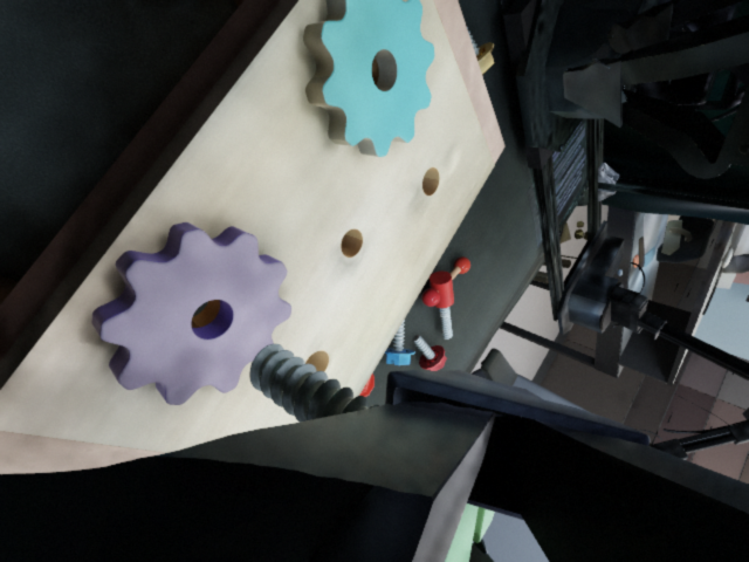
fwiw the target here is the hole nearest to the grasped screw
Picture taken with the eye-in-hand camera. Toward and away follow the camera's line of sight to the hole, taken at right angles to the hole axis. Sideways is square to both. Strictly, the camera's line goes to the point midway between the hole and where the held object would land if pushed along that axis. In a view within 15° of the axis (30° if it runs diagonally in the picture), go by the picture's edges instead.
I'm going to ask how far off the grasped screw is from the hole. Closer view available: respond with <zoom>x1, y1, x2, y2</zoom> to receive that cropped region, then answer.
<zoom>130, 230, 370, 470</zoom>
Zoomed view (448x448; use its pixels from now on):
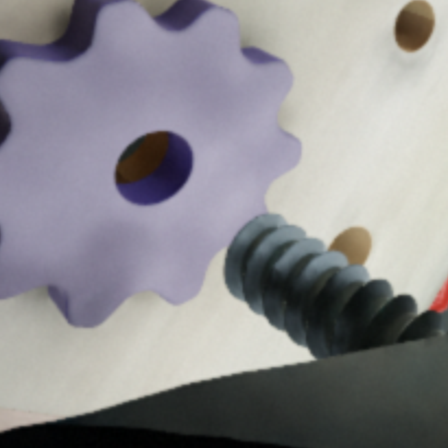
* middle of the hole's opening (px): (155, 168)
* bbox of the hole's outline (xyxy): [115, 131, 193, 205]
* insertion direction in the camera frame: [-0.71, -0.31, 0.64]
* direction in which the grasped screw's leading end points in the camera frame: [-0.76, -0.29, 0.58]
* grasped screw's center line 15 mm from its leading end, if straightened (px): (319, 301)
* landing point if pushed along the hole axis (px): (171, 177)
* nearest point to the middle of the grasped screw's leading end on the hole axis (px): (237, 237)
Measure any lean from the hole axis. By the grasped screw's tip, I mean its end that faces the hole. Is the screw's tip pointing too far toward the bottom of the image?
Yes
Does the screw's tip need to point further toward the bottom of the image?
No
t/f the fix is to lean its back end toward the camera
true
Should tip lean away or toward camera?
away
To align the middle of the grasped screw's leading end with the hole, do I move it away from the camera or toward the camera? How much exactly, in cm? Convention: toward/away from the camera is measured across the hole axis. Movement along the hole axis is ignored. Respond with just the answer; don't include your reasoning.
0.31 cm toward
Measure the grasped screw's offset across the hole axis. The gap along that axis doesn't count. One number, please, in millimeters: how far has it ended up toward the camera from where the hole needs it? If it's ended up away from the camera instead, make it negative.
-3.1 mm
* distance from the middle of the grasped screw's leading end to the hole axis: 0.32 cm
